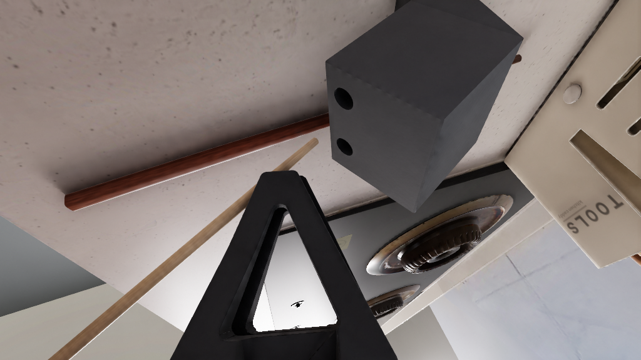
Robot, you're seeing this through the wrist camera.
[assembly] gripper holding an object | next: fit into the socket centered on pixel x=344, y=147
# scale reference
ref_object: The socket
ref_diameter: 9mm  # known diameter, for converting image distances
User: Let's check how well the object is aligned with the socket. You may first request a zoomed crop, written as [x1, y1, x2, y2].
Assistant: [260, 80, 380, 200]
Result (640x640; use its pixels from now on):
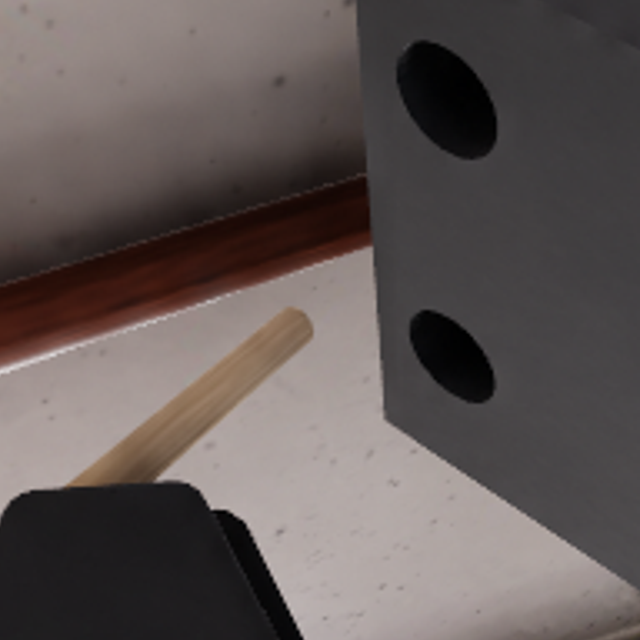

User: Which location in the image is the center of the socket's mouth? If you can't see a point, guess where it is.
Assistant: (451, 357)

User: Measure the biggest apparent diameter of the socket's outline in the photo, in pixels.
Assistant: 113

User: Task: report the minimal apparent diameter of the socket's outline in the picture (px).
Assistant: 56

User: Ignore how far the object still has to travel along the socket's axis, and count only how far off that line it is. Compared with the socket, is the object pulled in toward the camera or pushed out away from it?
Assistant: Pushed out

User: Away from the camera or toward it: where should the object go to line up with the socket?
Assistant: Toward it

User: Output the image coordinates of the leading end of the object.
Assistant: (304, 319)

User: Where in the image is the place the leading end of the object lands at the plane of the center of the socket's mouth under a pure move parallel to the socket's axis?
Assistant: (342, 286)

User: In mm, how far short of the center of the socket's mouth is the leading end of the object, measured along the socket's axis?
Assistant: 4.6 mm

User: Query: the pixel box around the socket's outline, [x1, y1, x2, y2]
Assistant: [409, 310, 495, 403]

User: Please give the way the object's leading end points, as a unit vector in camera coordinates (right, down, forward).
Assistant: [0.72, -0.65, 0.25]

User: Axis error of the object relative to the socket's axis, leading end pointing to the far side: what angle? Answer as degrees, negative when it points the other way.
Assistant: -8.3

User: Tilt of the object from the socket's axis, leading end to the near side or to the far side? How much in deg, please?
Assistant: 8.3° to the near side
